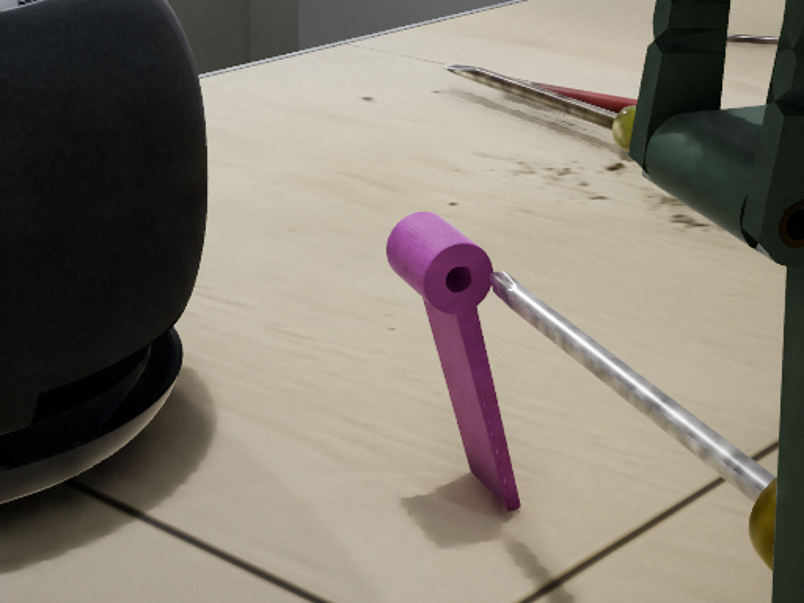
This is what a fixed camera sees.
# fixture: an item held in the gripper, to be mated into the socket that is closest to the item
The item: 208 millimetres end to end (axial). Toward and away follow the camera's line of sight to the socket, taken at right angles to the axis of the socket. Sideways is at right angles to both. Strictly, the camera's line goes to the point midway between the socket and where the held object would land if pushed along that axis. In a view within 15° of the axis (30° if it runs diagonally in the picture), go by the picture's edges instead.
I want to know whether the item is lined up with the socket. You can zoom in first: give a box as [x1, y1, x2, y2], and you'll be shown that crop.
[430, 210, 590, 370]
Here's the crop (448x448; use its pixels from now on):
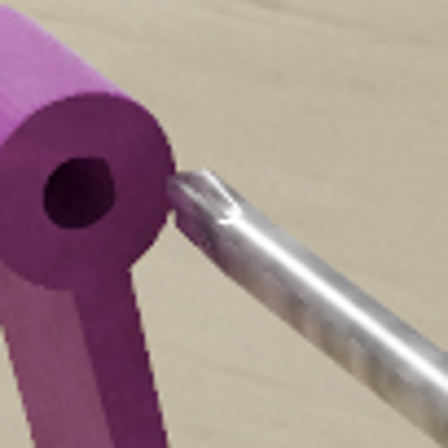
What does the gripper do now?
Shift the item 5 mm down in the image and 6 mm closer to the camera. Then slide it straight in.
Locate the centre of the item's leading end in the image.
(173, 181)
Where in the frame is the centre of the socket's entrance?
(80, 192)
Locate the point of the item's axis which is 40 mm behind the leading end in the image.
(390, 352)
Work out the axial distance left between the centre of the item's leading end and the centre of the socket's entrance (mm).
1 mm
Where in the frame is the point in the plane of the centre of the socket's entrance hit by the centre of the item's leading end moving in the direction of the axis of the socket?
(169, 178)
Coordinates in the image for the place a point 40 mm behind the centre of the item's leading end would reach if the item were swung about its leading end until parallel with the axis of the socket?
(388, 356)
